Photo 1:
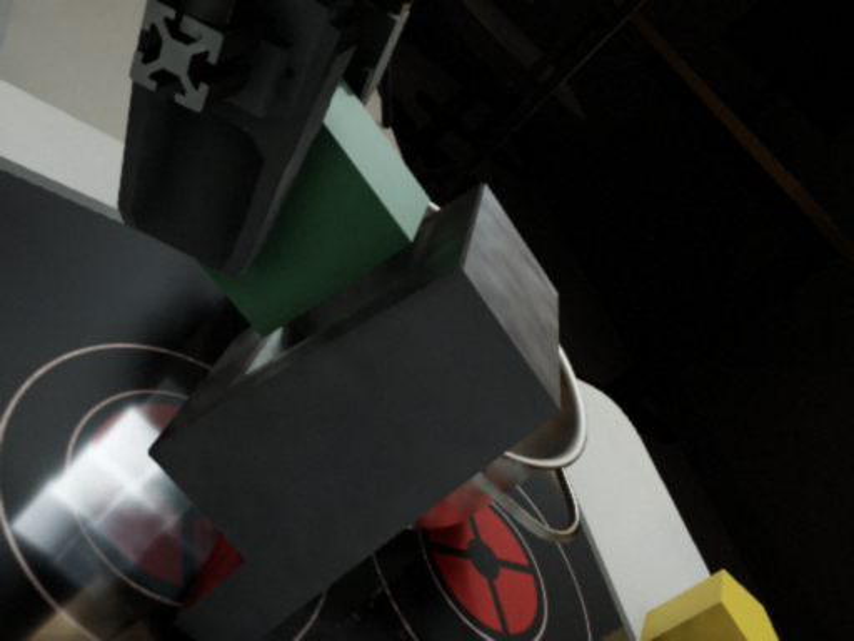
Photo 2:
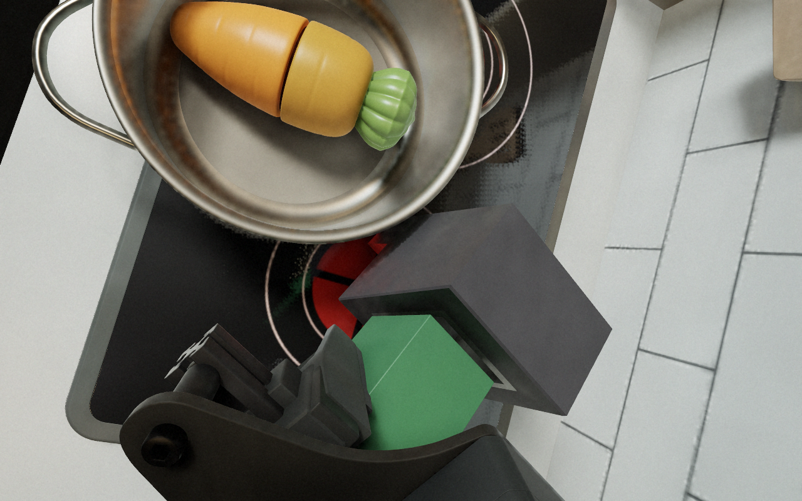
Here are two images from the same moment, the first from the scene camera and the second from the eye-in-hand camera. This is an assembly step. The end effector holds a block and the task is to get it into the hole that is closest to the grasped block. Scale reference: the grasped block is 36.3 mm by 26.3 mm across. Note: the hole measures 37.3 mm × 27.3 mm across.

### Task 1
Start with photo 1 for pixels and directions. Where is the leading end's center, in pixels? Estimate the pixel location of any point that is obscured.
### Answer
(349, 267)
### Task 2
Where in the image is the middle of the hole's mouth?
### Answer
(336, 300)
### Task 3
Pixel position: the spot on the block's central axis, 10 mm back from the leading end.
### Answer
(318, 227)
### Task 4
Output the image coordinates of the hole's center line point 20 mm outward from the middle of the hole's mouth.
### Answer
(273, 218)
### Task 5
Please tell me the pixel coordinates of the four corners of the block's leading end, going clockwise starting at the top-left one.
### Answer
(300, 286), (430, 199), (412, 243), (262, 339)
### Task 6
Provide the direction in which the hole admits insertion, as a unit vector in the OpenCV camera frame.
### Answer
[0.56, 0.77, 0.29]
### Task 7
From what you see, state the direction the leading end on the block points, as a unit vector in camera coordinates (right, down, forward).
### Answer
[0.58, 0.76, 0.29]
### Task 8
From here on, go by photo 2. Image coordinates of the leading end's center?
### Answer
(427, 345)
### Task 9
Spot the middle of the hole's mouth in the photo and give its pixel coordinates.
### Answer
(436, 348)
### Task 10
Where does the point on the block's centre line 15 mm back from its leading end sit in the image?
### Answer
(396, 387)
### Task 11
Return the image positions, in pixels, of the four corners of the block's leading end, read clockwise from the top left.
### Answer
(372, 315), (430, 313), (494, 382), (425, 369)
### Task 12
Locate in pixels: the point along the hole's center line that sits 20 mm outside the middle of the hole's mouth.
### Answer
(397, 402)
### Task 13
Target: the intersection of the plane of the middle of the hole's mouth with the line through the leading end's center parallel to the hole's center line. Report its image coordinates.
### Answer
(433, 337)
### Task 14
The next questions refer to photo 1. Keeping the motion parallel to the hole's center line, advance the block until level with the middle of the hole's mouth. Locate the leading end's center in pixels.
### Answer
(359, 279)
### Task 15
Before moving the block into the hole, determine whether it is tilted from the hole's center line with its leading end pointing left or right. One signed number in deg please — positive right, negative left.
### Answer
+1
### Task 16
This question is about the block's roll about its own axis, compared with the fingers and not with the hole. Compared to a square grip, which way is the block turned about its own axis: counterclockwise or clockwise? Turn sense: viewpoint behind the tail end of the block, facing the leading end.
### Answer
Counterclockwise
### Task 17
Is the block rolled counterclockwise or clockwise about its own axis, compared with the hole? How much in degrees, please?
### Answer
1° counterclockwise
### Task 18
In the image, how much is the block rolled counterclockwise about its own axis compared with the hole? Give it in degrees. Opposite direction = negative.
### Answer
+1
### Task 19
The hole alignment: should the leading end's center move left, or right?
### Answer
Left
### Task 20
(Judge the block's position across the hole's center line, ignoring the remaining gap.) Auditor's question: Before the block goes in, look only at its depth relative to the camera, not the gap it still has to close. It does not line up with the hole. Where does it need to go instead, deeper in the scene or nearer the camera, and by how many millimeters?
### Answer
Nearer the camera, 3 mm
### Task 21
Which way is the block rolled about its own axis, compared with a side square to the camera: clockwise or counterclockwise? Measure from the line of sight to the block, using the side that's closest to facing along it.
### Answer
Clockwise
